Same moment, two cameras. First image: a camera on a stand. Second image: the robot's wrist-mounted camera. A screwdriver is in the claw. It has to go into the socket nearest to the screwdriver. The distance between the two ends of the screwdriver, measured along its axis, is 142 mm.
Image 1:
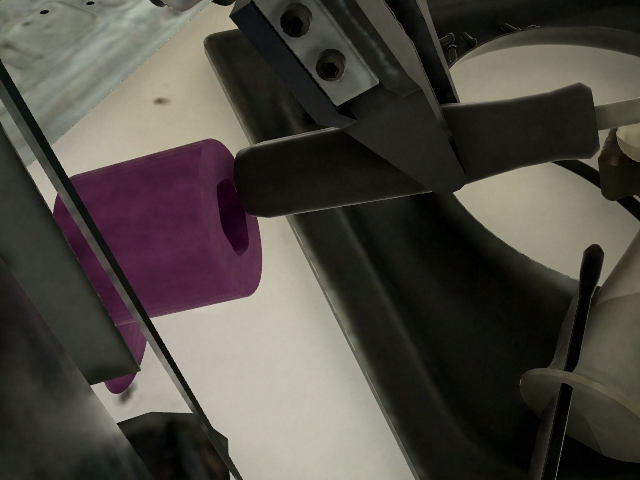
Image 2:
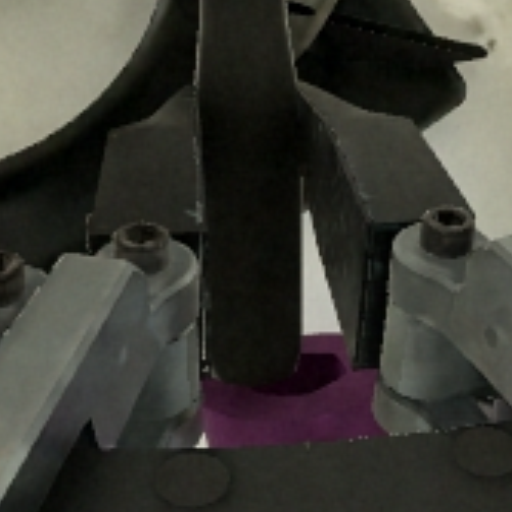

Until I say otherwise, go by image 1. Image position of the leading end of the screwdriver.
[243, 183]

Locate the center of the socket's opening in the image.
[233, 216]

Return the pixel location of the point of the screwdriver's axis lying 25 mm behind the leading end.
[341, 165]

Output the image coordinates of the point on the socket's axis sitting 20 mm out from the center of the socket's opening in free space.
[314, 196]

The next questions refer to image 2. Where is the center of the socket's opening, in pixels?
[296, 373]

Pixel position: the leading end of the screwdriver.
[252, 373]

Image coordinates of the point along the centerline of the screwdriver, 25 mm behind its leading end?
[249, 245]

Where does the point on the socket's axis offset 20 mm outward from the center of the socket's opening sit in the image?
[280, 275]

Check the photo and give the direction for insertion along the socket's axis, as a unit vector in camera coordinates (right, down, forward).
[0.17, 0.98, 0.04]

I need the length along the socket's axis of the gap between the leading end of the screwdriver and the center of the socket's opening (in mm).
2.9

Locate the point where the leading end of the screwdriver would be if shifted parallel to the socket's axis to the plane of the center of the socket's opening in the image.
[254, 387]

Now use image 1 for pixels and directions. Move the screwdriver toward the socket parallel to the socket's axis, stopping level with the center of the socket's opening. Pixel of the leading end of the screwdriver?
[232, 186]

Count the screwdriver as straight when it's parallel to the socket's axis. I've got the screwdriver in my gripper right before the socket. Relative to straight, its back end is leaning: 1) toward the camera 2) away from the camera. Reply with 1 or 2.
1

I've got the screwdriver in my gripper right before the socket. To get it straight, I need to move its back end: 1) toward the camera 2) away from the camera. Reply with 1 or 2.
2

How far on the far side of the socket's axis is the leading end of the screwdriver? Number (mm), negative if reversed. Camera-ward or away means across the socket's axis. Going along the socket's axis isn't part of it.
5.1

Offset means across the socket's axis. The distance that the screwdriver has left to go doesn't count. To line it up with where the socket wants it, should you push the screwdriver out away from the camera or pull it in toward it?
Pull in

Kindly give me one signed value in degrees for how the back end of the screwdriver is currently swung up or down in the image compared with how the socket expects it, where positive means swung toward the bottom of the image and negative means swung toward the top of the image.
+3.7°

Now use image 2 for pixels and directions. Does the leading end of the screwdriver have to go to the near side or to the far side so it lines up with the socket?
Far side

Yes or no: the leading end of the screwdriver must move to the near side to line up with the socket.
No
